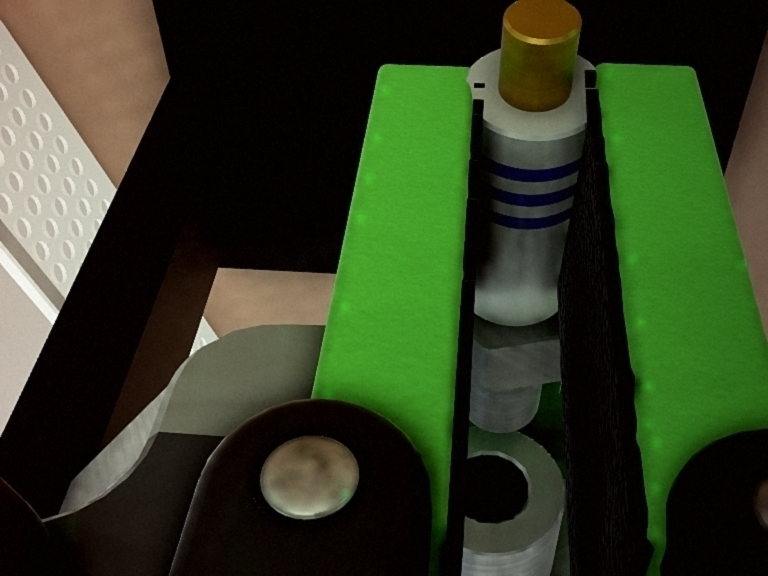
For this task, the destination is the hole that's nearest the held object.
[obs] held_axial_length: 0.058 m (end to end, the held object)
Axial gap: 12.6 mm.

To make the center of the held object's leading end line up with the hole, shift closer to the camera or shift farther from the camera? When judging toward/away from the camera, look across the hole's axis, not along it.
closer
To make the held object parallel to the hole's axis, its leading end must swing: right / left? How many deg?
right, 1 deg
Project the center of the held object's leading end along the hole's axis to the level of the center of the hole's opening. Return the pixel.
(493, 457)
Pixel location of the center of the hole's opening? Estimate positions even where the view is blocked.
(489, 486)
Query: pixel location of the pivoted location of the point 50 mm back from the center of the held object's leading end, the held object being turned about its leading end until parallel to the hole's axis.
(530, 46)
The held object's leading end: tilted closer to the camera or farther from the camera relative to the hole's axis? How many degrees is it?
farther, 8 deg
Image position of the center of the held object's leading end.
(498, 399)
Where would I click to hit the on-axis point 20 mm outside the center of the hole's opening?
(497, 391)
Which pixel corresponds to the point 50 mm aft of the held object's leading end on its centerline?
(533, 96)
